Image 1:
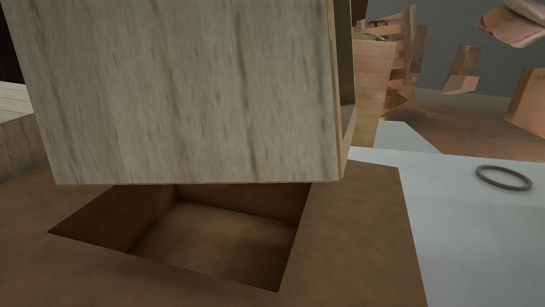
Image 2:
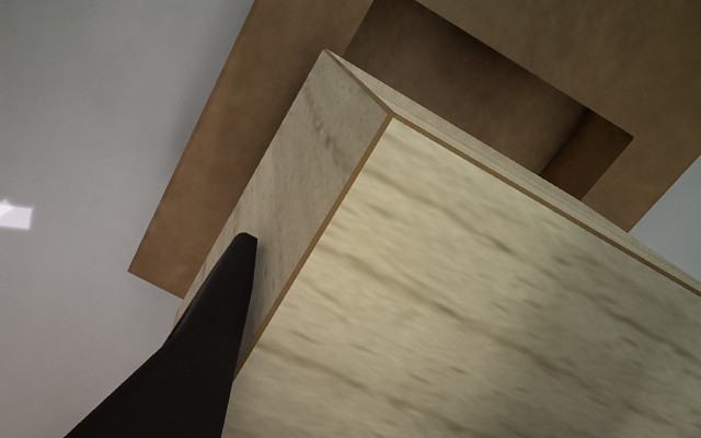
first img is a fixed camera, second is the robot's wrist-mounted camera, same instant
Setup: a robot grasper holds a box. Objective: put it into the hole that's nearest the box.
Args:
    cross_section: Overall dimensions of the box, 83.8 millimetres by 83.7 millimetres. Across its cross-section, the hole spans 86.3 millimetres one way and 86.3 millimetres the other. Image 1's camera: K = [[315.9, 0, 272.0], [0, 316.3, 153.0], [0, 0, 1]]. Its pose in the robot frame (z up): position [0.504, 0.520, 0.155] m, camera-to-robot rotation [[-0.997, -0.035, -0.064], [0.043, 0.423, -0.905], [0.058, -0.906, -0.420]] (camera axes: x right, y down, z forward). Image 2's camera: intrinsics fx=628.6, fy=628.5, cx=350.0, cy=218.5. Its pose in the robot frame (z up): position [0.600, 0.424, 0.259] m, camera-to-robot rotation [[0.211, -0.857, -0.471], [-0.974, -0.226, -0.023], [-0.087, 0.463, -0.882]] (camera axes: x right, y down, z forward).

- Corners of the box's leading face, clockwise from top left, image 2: [323, 47], [576, 198], [420, 419], [174, 315]
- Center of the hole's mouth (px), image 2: [431, 180]
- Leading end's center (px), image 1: [238, 145]
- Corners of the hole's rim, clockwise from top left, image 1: [45, 232], [173, 144], [316, 168], [277, 293]

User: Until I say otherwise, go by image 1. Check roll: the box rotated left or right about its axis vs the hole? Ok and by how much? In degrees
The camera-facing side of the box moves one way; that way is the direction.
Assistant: Left, 1°

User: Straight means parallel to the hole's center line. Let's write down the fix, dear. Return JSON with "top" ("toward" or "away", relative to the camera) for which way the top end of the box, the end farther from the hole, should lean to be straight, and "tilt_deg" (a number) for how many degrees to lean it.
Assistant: {"top": "toward", "tilt_deg": 12}

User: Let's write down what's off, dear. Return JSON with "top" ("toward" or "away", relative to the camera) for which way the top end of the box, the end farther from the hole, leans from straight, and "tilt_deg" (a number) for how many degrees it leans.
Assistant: {"top": "away", "tilt_deg": 12}

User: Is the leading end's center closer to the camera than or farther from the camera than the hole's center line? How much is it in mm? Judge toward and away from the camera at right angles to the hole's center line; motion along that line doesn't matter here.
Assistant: Closer, 13.9 mm

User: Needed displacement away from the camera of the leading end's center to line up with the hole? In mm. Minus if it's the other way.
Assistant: 13.9

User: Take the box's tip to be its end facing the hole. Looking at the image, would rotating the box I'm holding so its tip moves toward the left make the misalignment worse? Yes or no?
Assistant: No
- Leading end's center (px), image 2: [378, 256]
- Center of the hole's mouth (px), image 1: [208, 193]
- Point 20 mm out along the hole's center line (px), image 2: [433, 208]
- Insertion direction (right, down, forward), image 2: [0.09, -0.46, 0.88]
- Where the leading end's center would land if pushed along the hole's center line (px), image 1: [237, 210]
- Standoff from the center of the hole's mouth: 29.9 mm
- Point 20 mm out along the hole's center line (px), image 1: [207, 153]
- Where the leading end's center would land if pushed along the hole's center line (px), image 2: [382, 208]
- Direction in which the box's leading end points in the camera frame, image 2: [-0.14, -0.35, 0.93]
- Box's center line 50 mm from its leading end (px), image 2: [421, 353]

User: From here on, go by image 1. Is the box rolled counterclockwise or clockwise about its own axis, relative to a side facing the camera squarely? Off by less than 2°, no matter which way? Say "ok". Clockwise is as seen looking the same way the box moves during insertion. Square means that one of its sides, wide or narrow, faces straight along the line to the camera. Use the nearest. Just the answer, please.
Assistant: Clockwise
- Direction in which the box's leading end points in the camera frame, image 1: [0.12, 0.96, 0.24]
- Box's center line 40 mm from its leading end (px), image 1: [221, 33]

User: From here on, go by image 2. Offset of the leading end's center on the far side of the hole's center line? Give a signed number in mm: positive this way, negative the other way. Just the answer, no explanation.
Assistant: 10.4

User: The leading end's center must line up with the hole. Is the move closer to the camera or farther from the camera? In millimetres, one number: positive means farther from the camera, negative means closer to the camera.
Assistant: -10.4

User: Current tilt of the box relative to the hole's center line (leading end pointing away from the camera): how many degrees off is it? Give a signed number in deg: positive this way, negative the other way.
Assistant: 7

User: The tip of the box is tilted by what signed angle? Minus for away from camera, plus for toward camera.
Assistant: -7°
